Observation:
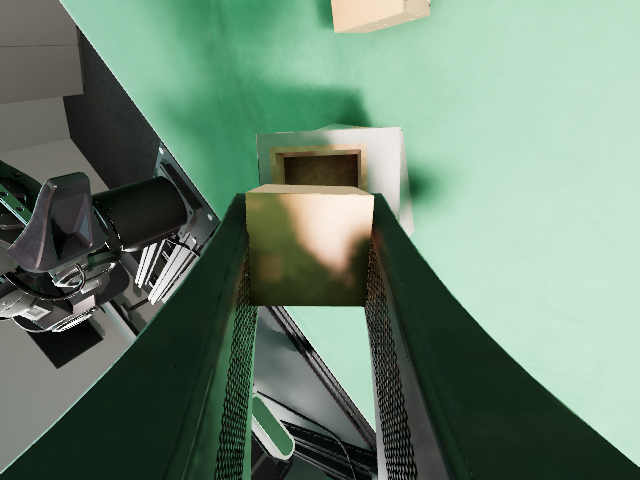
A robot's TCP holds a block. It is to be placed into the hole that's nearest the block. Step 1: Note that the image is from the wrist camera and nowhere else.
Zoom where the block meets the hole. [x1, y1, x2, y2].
[200, 100, 410, 310]
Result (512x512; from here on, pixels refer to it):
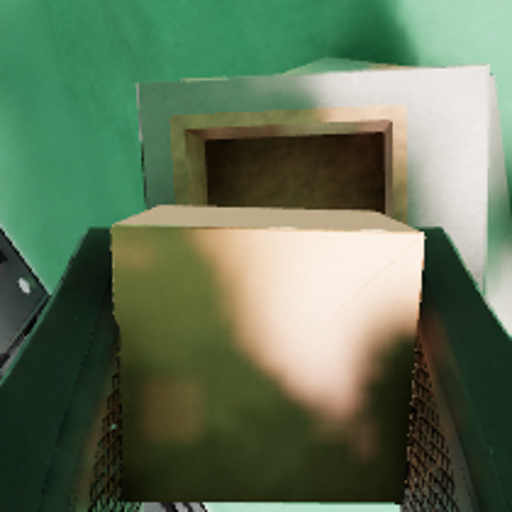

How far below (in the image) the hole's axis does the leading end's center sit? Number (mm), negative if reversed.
12

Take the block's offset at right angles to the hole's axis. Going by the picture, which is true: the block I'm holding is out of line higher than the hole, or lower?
lower

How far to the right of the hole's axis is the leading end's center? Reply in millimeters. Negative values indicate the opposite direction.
-3

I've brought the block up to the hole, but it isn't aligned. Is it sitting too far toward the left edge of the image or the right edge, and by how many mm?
The left edge, 3 mm

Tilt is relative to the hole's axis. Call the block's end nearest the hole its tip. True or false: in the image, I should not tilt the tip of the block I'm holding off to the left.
True

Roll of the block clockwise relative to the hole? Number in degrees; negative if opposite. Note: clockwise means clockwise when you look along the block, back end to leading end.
4.0

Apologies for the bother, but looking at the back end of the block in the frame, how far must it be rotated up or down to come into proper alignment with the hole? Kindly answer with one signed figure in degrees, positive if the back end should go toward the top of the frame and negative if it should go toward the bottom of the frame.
+3.7°

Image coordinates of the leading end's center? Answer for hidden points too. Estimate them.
x=266, y=312

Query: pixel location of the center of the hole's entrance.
x=291, y=226

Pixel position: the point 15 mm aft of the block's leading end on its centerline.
x=266, y=338

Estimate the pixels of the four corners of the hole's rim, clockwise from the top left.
x=183, y=129, x=392, y=119, x=394, y=321, x=196, y=326

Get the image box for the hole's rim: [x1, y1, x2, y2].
[183, 119, 394, 326]

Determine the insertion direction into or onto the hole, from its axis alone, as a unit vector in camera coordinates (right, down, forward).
[0.06, -0.19, 0.98]

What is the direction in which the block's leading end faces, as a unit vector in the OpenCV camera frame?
[-0.04, -0.25, 0.97]

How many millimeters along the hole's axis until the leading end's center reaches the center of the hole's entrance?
Unclear when looking along the axis: probably 13 to 25 mm. A look from the side would settle it.

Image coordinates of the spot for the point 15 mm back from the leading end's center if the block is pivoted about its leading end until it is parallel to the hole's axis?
x=254, y=330

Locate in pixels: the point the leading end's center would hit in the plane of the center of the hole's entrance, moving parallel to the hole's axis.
x=275, y=297

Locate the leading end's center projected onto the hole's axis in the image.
x=284, y=229
